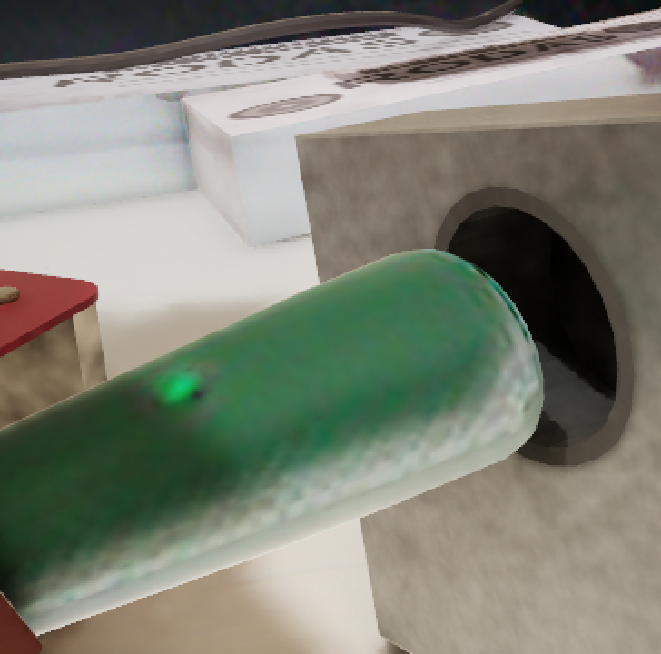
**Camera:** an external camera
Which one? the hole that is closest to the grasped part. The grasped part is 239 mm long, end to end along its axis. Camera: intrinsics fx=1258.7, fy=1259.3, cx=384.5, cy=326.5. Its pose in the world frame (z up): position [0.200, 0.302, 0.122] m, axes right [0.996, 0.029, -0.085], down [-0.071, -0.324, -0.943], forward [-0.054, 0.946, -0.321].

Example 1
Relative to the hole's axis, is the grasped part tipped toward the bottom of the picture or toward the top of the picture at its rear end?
Down
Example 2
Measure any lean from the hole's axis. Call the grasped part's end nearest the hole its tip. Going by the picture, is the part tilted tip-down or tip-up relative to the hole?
tip-up
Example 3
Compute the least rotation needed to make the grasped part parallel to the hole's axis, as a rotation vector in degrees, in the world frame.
[-3, 4, 1]
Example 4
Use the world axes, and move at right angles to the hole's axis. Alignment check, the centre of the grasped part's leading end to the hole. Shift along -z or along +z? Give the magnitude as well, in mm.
1.7 mm +z
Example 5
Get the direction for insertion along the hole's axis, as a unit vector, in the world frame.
[0.82, 0.57, 0.00]
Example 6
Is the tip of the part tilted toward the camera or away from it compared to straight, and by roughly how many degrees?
Toward the camera, 3°
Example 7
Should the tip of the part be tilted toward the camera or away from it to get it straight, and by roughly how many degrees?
Away from the camera, 3°
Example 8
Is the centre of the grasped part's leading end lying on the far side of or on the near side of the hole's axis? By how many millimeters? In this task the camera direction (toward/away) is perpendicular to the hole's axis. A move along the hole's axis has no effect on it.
3.6 mm to the far side
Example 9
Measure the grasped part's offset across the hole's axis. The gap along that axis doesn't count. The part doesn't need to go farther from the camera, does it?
No, it doesn't.
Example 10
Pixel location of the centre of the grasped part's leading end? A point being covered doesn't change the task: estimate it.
(479, 344)
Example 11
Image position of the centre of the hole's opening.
(522, 329)
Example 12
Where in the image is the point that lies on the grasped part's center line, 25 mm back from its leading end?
(313, 414)
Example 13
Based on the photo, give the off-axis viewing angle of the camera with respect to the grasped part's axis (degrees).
60
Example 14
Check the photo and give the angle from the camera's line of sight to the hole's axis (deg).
55
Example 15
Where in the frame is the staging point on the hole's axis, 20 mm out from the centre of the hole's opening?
(393, 369)
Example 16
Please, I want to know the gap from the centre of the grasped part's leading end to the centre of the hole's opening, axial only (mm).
4.7
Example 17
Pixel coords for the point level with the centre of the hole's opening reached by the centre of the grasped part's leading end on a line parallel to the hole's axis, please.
(507, 335)
